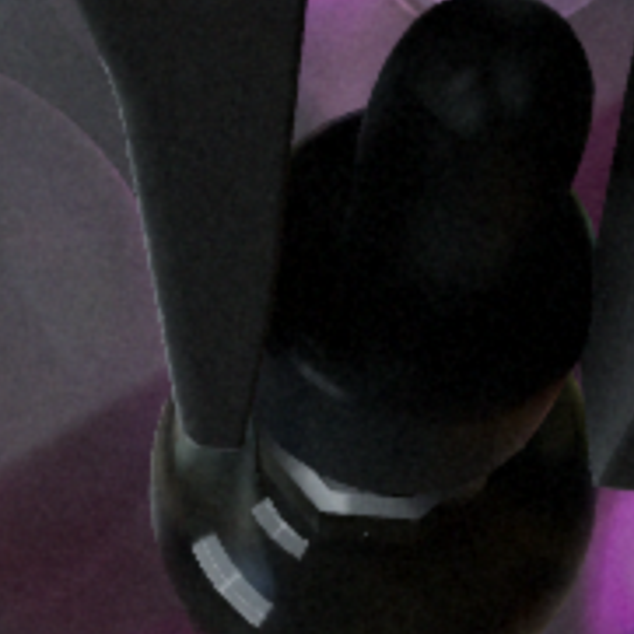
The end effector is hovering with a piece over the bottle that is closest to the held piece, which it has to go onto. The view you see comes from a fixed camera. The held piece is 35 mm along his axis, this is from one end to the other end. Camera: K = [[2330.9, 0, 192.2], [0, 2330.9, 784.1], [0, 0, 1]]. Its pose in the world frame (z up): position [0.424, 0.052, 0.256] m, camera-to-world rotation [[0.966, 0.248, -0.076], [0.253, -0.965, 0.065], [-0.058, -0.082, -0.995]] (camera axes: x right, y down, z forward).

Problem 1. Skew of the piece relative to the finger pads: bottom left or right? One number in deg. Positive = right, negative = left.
-1
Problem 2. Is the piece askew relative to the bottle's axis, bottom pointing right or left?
left
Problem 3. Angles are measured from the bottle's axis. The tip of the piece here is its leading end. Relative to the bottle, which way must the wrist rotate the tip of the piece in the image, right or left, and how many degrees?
Right, 8 degrees
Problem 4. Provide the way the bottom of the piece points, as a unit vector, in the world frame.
[-0.09, -0.20, -0.98]
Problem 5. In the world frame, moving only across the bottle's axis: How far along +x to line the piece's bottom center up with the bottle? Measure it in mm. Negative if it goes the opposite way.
-0.1
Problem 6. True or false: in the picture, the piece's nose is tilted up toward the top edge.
False
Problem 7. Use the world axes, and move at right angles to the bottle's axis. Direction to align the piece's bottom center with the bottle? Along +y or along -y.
-y
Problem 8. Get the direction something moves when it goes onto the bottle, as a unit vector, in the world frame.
[0.00, 0.00, -1.00]
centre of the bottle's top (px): [380, 399]
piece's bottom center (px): [393, 343]
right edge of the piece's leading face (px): [559, 350]
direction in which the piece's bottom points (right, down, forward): [-0.08, 0.25, 0.97]
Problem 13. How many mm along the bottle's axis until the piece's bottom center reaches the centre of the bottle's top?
Can't tell exactly from nearly end-on: probably 0 to 16 mm. A side view would settle it.
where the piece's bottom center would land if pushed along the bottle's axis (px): [390, 368]
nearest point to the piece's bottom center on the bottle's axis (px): [382, 375]
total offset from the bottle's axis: 2.3 mm
